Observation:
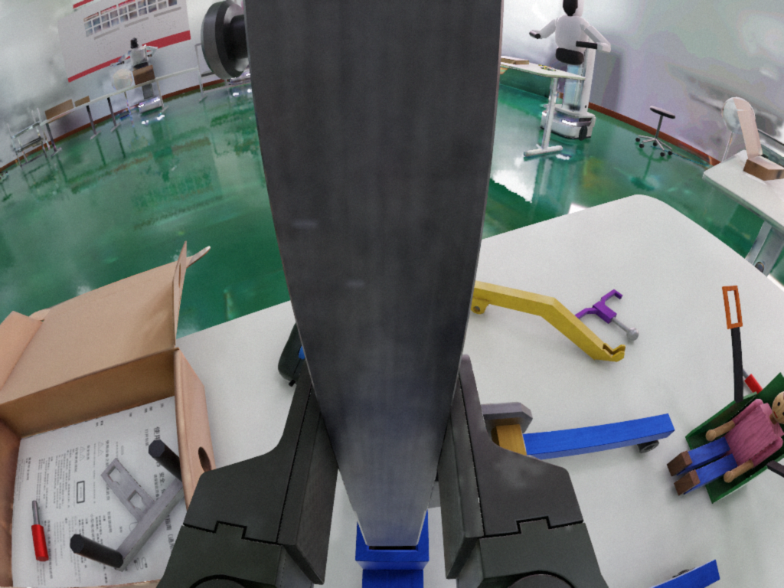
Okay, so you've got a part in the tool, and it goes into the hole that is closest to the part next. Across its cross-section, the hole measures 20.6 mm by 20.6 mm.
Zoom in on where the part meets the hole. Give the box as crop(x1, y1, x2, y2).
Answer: crop(310, 458, 440, 588)
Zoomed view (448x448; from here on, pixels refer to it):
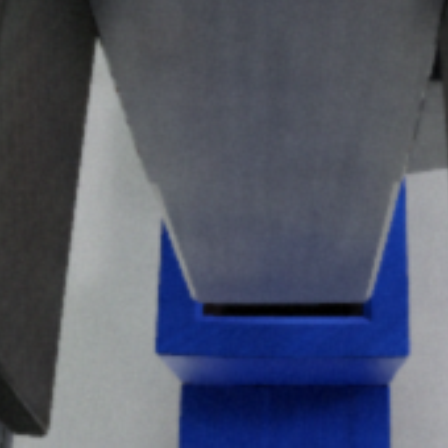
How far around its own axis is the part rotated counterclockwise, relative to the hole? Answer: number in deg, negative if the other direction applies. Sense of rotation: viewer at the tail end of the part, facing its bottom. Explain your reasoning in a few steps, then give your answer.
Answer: Across its bottom, its midline runs from (194, 224) to (368, 223)
Matched to the hole, that would run from (194, 222) to (368, 224)
So it's rolled about 1° counterclockwise
Answer: 1
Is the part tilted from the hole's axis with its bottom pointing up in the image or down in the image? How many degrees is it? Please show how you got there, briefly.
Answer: Bottom at (281, 224)
50 mm back along its center line: (275, 72)
If it were straight, that would be at (273, 95)
The difference has a component of 22.3 px up in the image
At about 11.19 px/mm, that's 22.3 / 11.19 = 2.0 mm
Its tail end leans asin(2.0 / 50) = 2° that way, so its bottom points down in the image
Answer: down, 2°
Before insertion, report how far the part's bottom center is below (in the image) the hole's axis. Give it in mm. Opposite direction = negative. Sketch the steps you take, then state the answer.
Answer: Bottom at (281, 224), hole at (283, 243)
Gap along the axis ≈ 20.7 mm
Pushed straight in, it lands at (283, 257)
Its miss has a component of 14.1 px down in the image
Scale that way ≈ 7.09 px/mm
Offset = 14.1 / 7.09 = 2.0 mm
Answer: 2.0
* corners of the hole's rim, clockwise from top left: (204, 167), (364, 168), (367, 319), (198, 317)
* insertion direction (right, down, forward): [0.01, 0.75, 0.67]
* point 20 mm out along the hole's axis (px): (282, 210)
